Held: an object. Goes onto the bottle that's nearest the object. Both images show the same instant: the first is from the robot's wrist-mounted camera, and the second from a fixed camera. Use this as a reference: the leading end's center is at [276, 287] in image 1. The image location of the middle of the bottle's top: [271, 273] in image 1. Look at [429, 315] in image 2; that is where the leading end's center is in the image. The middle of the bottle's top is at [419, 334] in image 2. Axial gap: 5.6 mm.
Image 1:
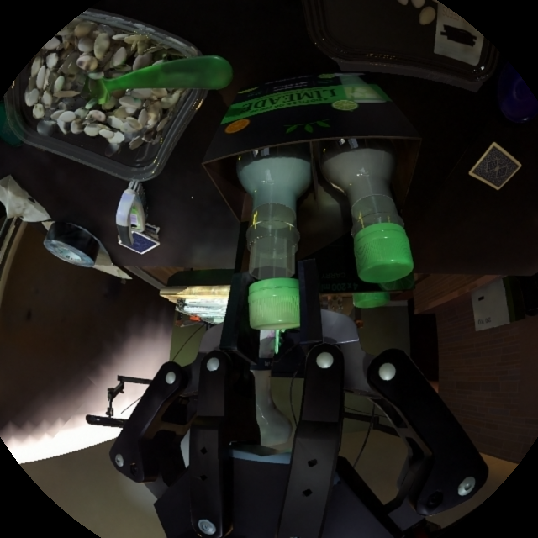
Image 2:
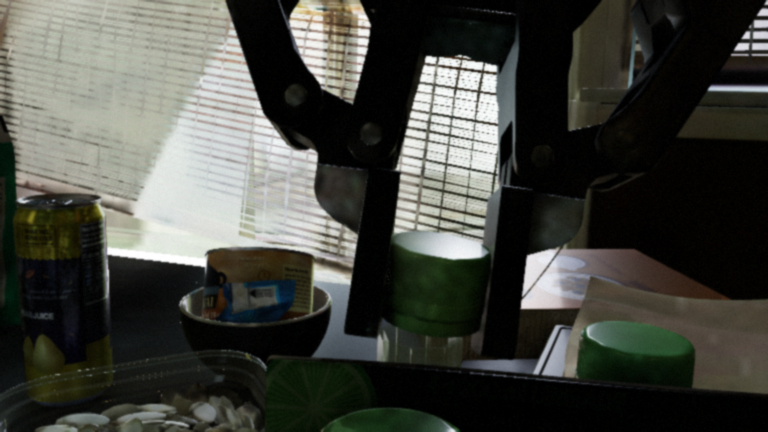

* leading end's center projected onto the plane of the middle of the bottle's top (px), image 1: [277, 275]
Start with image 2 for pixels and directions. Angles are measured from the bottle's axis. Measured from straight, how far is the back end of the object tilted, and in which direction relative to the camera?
2°, toward the camera
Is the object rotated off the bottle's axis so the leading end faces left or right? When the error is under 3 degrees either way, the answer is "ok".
left
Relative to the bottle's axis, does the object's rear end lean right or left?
right
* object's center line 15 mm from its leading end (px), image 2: [438, 255]
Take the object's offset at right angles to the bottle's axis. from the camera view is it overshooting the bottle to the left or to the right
to the right
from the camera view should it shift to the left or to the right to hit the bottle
to the left
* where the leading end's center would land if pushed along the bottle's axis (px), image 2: [428, 338]
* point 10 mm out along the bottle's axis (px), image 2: [421, 294]
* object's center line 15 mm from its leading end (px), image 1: [279, 320]
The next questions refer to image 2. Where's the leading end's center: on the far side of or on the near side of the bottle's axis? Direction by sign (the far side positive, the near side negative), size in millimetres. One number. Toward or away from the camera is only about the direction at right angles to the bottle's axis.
-2.3
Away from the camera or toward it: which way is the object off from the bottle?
toward
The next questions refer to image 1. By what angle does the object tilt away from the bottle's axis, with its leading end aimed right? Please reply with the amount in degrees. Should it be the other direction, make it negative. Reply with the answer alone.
-6
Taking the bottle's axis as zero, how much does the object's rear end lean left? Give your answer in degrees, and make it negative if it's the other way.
-6
